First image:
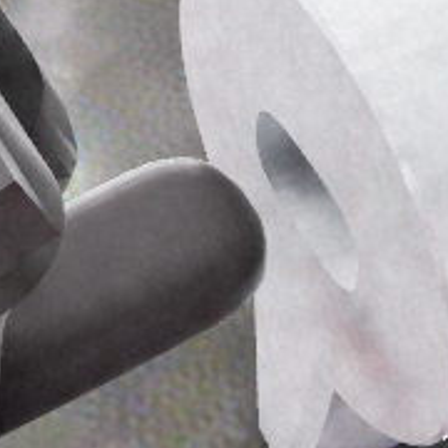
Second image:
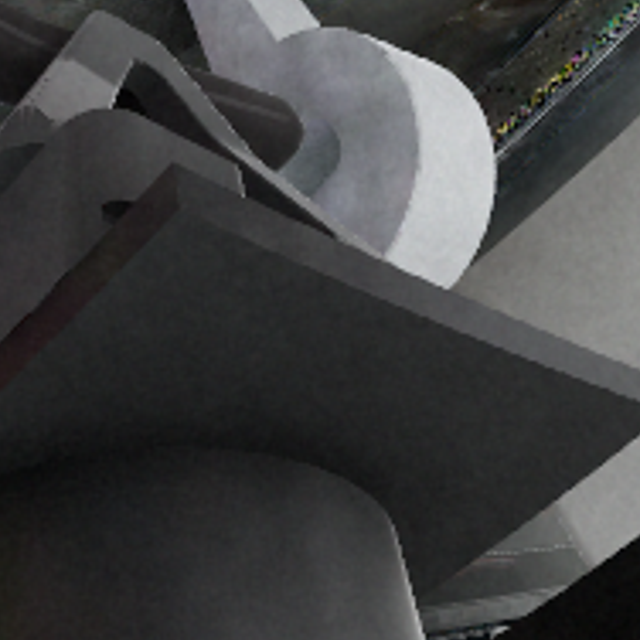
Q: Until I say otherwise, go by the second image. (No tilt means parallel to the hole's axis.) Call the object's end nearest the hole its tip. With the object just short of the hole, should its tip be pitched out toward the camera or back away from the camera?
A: Back away from the camera
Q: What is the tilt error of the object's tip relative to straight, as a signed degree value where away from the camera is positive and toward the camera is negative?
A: -4°
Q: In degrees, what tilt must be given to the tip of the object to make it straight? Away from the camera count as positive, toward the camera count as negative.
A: +4°
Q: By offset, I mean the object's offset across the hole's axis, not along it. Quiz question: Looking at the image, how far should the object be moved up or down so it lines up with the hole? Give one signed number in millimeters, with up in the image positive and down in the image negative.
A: -2.8 mm
